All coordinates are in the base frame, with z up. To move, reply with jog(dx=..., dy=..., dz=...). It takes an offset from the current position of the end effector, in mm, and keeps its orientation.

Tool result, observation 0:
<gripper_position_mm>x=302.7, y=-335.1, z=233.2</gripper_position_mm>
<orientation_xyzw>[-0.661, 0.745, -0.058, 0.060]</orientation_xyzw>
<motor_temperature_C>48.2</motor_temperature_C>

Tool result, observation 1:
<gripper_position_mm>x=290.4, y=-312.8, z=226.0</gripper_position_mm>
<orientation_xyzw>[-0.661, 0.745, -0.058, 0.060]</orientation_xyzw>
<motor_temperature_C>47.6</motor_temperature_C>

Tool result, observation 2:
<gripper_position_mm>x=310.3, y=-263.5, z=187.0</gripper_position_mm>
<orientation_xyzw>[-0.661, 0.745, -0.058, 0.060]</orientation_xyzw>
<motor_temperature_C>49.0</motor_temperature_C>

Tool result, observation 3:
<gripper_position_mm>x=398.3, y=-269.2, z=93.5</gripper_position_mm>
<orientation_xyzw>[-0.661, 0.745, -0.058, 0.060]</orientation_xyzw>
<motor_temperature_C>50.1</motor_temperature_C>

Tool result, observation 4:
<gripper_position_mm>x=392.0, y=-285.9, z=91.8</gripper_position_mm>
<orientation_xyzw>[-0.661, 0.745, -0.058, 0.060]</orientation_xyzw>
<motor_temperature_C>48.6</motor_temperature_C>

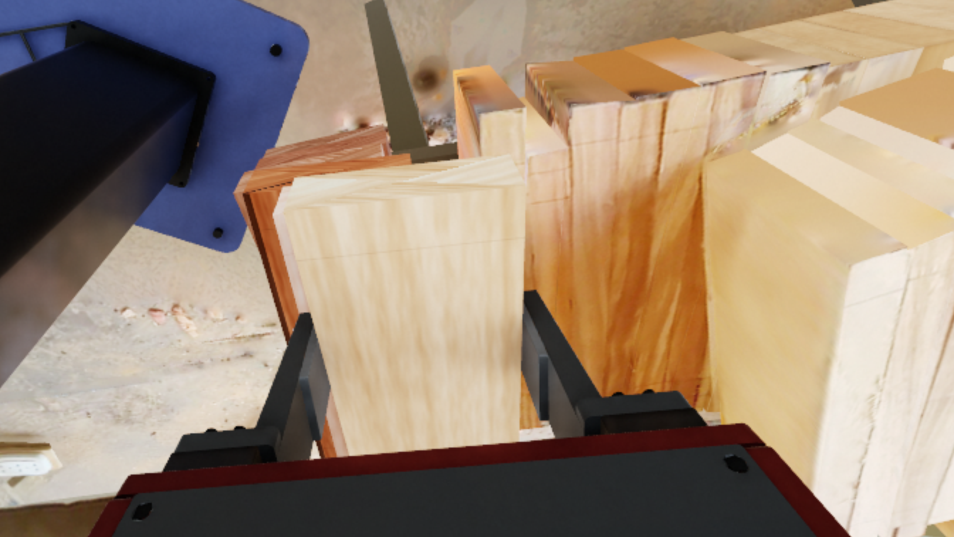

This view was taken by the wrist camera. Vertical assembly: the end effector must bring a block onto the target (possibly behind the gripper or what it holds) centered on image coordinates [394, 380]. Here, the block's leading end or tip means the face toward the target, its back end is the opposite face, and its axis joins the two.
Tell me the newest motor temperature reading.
48.6 C

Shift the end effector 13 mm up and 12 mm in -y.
jog(dx=0.0, dy=-12.0, dz=13.0)

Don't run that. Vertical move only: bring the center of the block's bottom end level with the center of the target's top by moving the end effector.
jog(dx=0.0, dy=0.0, dz=-9.2)
